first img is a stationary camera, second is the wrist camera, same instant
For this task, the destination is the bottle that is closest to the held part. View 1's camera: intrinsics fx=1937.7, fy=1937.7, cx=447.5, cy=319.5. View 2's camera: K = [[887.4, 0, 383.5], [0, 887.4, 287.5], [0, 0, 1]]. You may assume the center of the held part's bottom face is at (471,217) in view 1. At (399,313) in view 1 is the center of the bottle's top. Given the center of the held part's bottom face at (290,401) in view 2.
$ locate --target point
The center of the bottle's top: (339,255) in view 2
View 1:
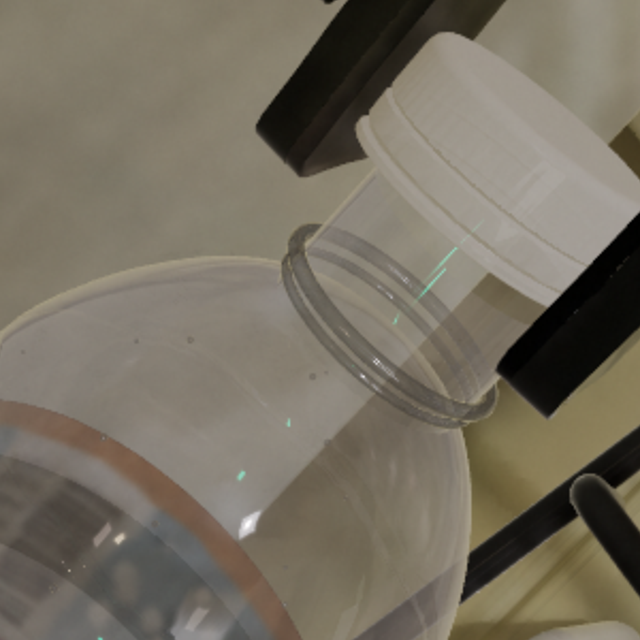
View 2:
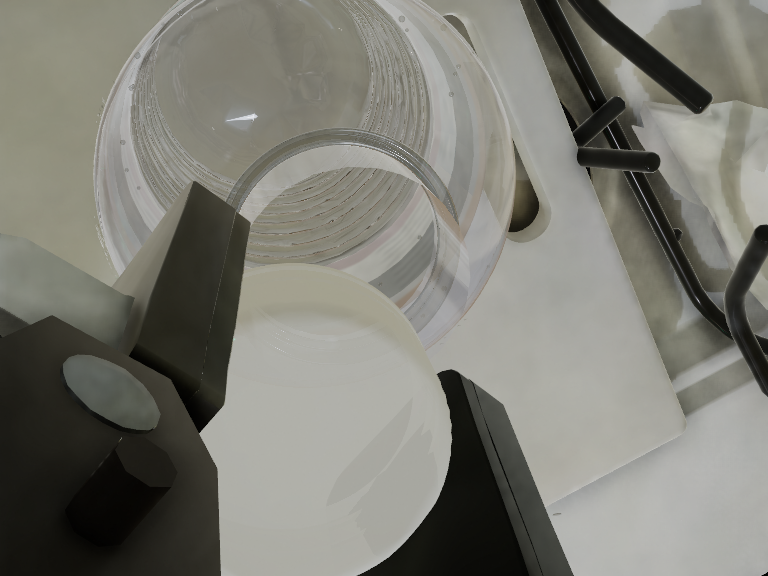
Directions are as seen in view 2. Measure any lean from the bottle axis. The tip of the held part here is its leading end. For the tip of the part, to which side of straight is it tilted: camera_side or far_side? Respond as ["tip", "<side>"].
["tip", "far_side"]
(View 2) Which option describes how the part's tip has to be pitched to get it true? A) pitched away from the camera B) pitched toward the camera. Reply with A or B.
B
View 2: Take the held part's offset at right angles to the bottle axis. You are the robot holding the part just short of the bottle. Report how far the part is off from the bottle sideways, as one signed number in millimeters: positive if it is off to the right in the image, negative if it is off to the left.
-9.2 mm
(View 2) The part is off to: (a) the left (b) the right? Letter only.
a
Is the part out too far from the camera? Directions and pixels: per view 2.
Yes
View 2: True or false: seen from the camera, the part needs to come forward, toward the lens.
True
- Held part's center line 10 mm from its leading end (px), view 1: (536,138)
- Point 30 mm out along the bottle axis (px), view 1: (590,106)
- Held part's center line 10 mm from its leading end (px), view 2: (296,445)
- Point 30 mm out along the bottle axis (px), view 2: (384,362)
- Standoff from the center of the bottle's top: 16.3 mm
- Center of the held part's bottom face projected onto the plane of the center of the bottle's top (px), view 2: (279,339)
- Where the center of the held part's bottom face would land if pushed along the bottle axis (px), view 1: (364,333)
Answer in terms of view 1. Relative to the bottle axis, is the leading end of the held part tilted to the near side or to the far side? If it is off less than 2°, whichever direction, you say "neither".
Near side
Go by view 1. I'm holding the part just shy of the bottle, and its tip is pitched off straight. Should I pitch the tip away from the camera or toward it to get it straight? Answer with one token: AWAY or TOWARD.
AWAY
